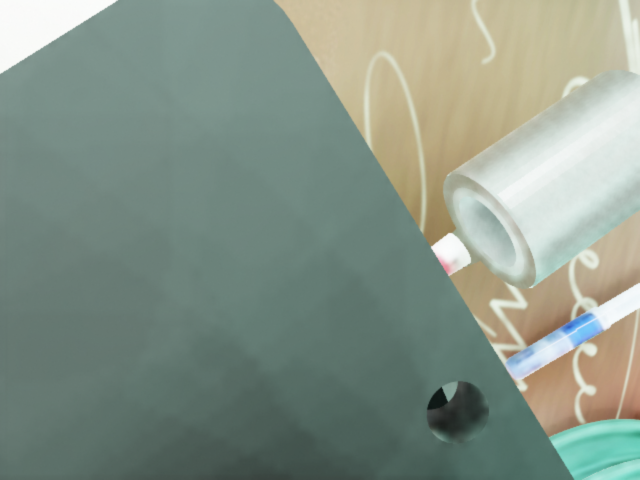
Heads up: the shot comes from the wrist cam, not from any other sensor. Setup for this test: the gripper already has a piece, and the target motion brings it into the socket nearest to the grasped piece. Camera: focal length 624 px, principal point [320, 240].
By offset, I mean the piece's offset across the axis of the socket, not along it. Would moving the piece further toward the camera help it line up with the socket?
Yes
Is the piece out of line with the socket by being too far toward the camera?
No
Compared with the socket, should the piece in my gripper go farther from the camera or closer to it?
It should go closer to the camera.
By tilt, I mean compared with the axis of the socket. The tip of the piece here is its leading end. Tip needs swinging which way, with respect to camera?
Away from the camera.
